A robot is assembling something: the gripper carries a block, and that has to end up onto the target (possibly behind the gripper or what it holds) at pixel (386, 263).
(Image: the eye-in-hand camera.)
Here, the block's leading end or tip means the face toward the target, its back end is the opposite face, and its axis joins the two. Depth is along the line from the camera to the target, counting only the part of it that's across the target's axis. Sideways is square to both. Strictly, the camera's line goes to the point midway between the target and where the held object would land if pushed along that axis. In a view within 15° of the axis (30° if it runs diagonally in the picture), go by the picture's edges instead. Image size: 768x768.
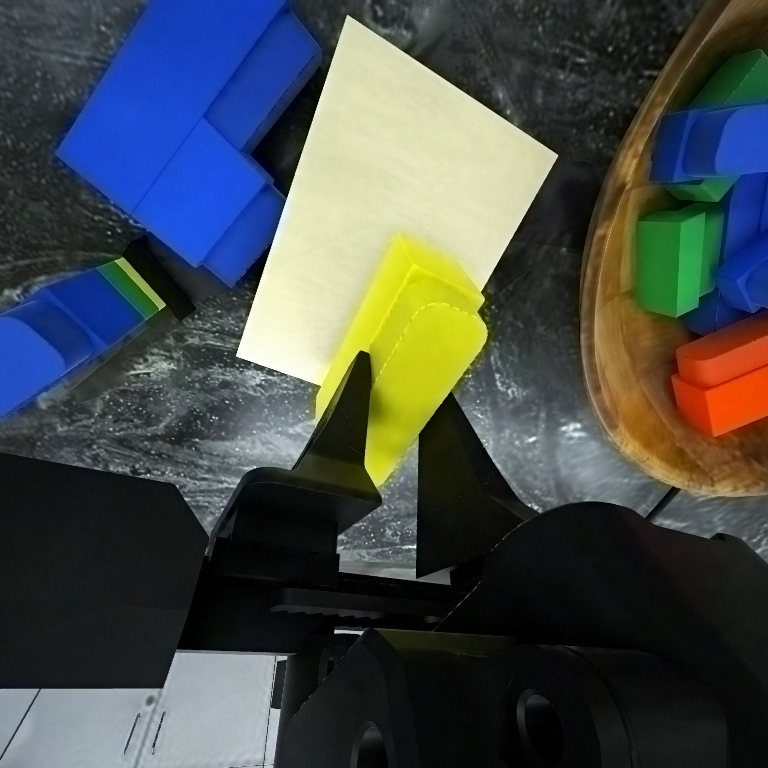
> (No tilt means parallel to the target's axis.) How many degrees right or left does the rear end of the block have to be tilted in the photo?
4.0° right.
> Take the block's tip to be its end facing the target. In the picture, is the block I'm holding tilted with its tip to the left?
No
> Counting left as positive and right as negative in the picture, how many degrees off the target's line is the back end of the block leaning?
4.0°
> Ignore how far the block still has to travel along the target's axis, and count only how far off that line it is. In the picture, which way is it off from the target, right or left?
left
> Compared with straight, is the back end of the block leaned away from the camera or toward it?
Away from the camera
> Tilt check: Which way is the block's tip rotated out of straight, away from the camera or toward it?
The tip is rotated 7.9° toward the camera.
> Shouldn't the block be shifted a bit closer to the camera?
Yes
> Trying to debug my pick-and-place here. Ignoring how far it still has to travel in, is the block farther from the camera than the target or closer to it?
Farther
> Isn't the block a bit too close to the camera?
No
